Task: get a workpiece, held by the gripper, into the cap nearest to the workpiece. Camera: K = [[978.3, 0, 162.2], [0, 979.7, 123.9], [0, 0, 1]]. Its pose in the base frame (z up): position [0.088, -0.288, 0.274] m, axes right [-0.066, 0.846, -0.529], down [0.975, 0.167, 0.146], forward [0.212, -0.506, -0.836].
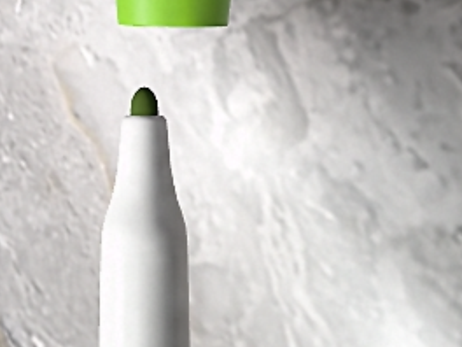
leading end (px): (144, 86)
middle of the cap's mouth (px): (172, 25)
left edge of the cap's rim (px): (124, 24)
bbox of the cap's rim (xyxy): [124, 23, 221, 26]
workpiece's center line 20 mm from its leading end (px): (144, 304)
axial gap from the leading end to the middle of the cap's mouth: 5.3 mm
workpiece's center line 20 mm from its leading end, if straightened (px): (142, 299)
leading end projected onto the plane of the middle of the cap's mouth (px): (145, 27)
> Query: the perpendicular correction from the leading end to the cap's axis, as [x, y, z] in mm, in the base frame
[0.5, -1.9, -8.0]
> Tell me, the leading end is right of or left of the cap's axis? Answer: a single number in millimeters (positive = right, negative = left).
-2.6
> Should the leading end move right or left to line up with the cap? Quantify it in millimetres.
right, 2.6 mm
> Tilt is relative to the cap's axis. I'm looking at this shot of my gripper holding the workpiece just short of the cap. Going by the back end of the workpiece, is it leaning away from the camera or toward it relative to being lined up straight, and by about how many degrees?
Toward the camera, 5°
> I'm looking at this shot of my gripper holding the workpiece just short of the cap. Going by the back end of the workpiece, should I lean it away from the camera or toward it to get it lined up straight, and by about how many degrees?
Away from the camera, 5°
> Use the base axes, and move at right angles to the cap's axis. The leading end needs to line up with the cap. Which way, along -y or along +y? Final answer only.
-y
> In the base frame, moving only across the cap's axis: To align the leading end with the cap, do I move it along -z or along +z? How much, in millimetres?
-z, 8.0 mm
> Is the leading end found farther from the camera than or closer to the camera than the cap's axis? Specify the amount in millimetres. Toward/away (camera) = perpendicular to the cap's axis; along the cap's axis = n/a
Hard to tell from this view: somewhere between 14.0 mm closer and 7.0 mm farther. I'd look again from closer, or from another side.
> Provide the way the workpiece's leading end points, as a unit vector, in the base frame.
[-0.98, -0.14, -0.11]
